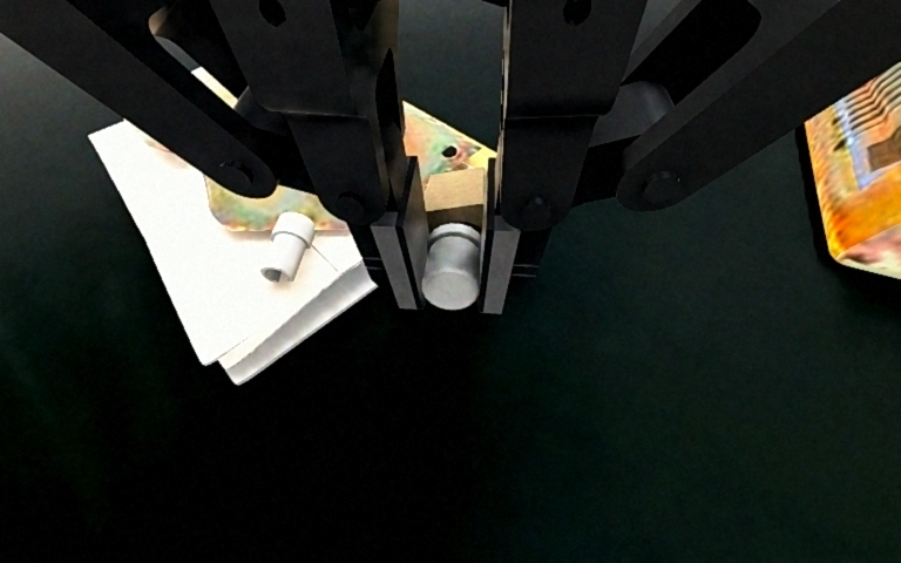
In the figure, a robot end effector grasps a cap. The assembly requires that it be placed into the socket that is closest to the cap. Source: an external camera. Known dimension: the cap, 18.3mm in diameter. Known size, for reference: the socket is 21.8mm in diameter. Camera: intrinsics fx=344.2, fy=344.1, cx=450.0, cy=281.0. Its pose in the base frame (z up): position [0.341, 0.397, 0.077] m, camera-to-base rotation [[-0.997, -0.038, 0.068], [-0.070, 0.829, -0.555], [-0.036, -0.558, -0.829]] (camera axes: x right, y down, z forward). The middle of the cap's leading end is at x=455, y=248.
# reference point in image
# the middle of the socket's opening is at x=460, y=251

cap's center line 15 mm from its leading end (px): x=451, y=281
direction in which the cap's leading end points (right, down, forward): [0.09, -0.66, 0.75]

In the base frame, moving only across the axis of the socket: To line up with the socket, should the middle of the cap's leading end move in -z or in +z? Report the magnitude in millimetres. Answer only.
-z, 3 mm

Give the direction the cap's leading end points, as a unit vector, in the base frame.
[-0.01, -0.97, -0.25]
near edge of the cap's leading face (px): x=458, y=222
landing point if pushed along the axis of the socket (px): x=456, y=243

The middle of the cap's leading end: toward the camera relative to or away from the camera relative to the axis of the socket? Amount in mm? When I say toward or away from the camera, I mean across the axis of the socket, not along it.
toward, 3 mm

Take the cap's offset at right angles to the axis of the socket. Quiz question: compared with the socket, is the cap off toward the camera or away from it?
Toward it
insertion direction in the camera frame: [0.08, -0.65, 0.76]

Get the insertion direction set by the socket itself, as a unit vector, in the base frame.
[0.00, -0.96, -0.27]
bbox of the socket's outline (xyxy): [426, 221, 495, 278]
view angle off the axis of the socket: 36°

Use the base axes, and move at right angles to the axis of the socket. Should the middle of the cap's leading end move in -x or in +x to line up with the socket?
-x
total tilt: 1°
